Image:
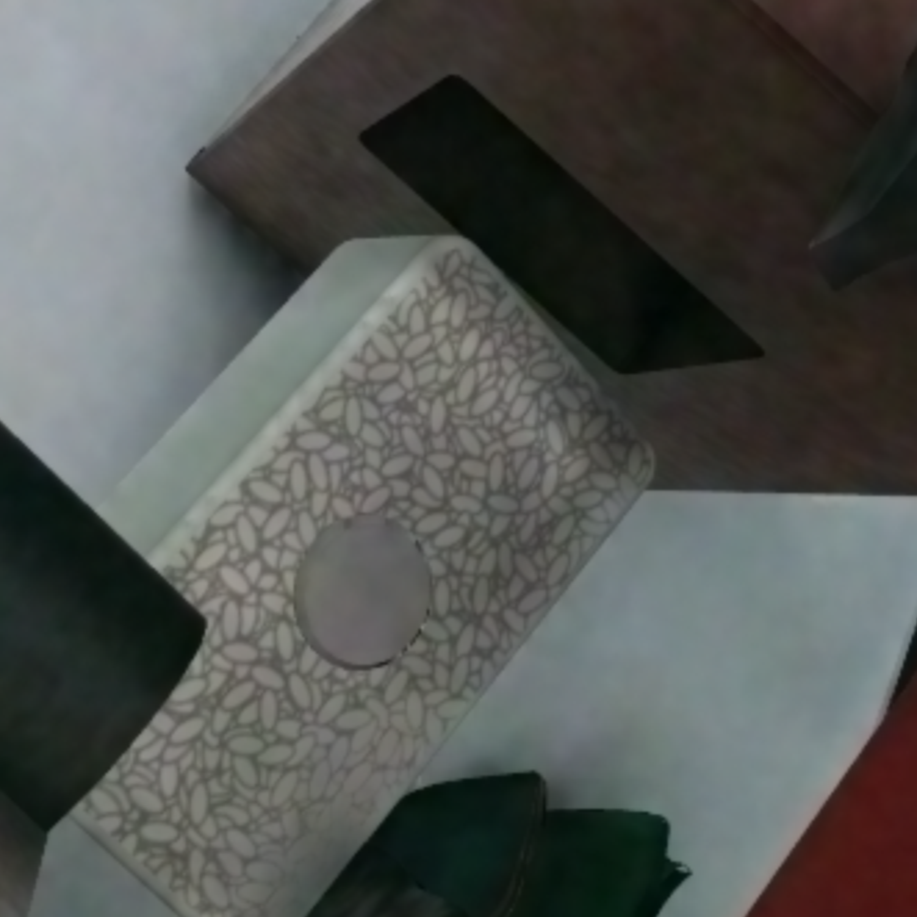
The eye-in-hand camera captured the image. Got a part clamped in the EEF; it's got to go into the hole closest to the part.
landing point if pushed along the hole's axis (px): (547, 283)
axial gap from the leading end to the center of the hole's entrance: 8.9 mm
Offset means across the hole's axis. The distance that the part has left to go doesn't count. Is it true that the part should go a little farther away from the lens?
No
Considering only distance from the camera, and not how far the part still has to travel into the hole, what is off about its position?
It is too far from the camera
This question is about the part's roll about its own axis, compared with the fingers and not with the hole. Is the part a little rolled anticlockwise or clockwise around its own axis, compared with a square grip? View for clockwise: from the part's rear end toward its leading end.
clockwise
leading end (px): (506, 338)
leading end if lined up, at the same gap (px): (500, 294)
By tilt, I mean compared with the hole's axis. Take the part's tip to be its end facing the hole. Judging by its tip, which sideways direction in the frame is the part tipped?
Right
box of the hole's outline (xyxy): [353, 70, 772, 375]
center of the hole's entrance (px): (544, 237)
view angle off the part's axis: 68 deg
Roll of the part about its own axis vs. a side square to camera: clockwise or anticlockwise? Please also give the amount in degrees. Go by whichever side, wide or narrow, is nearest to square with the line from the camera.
clockwise, 28 deg
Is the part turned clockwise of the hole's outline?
Yes.
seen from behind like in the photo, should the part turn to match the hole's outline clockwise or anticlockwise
anticlockwise
